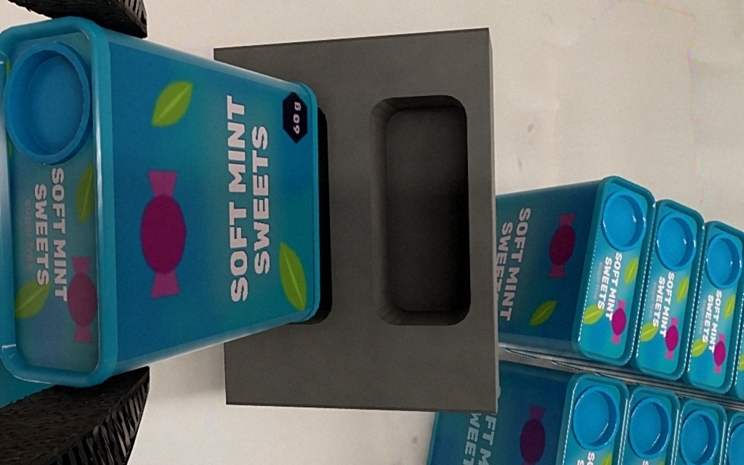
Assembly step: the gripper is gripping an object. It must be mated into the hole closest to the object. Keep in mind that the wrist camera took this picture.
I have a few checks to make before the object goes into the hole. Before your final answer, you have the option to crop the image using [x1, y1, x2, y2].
[0, 0, 420, 420]
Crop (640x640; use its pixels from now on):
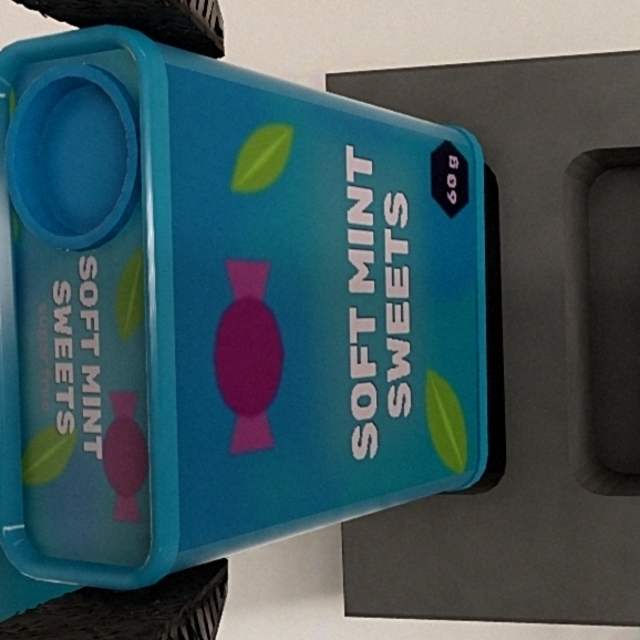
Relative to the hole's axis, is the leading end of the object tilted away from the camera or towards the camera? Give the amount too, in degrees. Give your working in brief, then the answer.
Leading end at (420, 309)
50 mm back along its center line: (280, 310)
If it were straight, that would be at (332, 310)
The difference has a component of 54.3 px away from the camera
At about 4.83 px/mm, that's 54.3 / 4.83 = 11.2 mm
Its tail end leans asin(11.2 / 50) = 13° that way, so its leading end points towards the camera
Final answer: Towards, 13°
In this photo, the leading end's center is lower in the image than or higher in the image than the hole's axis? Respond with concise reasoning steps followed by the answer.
Leading end at (420, 309), hole at (432, 327)
Gap along the axis ≈ 20.1 mm
Pushed straight in, it lands at (446, 309)
Its miss has a component of 17.8 px up in the image
Scale that way ≈ 3.92 px/mm
Offset = 17.8 / 3.92 = 4.5 mm
Final answer: Higher
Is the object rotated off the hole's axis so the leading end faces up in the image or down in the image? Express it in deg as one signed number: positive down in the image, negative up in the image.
1
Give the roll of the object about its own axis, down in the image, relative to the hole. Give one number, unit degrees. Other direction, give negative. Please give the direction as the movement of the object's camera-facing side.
1
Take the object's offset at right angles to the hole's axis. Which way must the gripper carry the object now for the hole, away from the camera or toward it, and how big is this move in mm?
Away from the camera, 3.9 mm.
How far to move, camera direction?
3.9 mm away from the camera.
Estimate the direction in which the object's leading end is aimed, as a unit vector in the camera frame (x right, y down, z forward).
[0.42, -0.04, 0.91]
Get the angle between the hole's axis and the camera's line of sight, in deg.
19°
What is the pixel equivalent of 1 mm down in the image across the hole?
3.9
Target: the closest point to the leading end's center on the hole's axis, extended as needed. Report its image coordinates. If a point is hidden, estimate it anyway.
(405, 329)
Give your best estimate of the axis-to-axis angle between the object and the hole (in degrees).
13°
